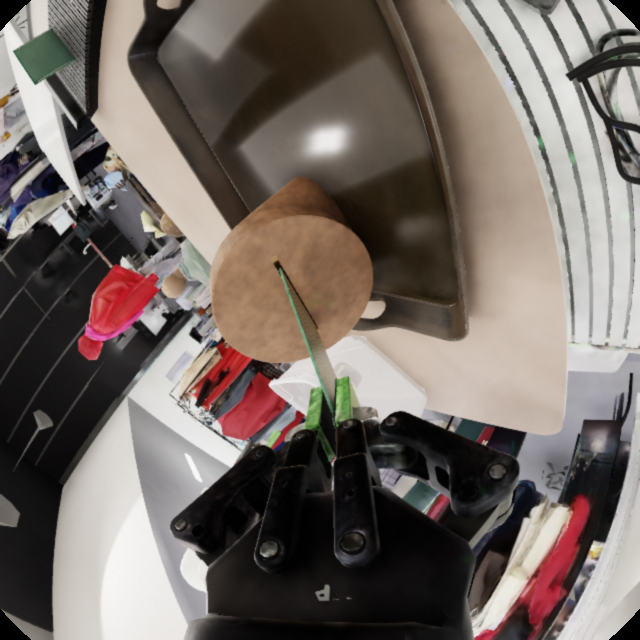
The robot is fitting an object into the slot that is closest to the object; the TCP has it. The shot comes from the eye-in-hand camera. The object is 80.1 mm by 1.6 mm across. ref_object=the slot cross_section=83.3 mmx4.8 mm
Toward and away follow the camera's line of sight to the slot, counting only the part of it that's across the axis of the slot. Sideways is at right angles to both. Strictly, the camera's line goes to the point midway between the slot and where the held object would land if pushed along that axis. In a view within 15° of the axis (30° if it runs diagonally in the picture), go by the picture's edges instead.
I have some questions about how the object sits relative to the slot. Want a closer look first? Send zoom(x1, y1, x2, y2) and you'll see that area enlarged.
zoom(190, 240, 390, 440)
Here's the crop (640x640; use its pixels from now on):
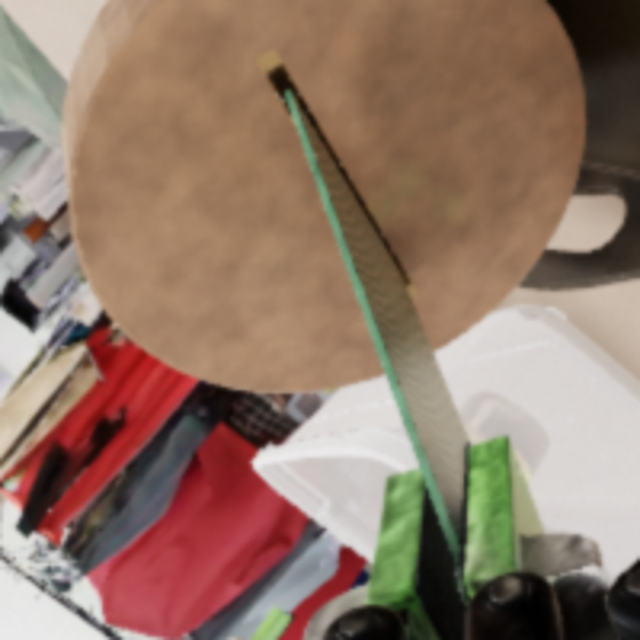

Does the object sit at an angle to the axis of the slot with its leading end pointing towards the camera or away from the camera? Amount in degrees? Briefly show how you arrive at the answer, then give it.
If it were straight, the object would be seen about 36° from end-on
It's seen about 47° from end-on
Its tail end leans 47 - 36 = 11° away from the camera, so its leading end points towards the camera
So: Towards, 11 degrees

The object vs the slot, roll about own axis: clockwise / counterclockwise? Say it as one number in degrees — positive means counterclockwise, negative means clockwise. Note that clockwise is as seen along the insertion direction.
-1

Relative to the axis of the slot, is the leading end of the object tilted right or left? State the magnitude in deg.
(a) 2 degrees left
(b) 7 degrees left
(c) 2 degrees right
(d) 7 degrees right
d

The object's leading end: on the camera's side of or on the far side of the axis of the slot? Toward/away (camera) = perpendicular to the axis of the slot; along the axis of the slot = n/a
Camera's side
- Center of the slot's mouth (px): [345, 188]
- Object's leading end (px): [349, 194]
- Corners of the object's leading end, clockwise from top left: [284, 92], [290, 88], [401, 274], [396, 277]
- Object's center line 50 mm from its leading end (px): [408, 345]
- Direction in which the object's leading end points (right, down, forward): [-0.31, -0.72, 0.62]
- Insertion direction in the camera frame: [-0.35, -0.56, 0.75]
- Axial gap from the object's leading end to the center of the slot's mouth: 7.0 mm
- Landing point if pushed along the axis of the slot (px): [341, 180]
